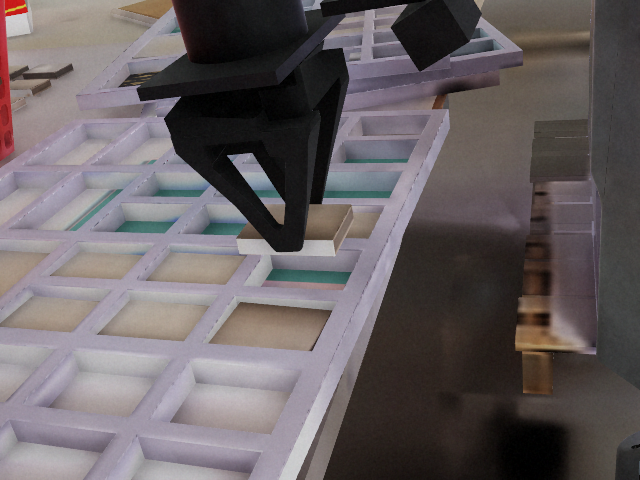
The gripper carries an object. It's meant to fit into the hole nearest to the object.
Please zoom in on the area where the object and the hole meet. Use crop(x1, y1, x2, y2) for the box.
crop(190, 170, 390, 370)
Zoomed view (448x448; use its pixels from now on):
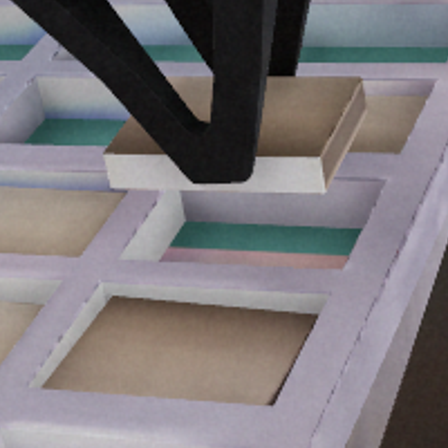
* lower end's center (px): [241, 150]
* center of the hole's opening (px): [253, 219]
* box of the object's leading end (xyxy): [110, 111, 368, 195]
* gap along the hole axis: 20.1 mm
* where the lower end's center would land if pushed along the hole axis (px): [254, 223]

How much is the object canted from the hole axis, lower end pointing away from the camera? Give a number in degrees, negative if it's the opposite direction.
1

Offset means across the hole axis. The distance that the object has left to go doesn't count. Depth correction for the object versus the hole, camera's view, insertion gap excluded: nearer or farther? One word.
farther

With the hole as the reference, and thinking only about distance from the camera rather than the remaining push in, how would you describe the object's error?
Closer to the camera than the target

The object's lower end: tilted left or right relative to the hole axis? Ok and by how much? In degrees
right, 1 degree

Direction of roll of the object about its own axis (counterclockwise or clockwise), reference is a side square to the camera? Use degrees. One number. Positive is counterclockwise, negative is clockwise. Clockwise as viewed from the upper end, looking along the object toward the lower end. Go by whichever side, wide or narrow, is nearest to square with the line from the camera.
-24
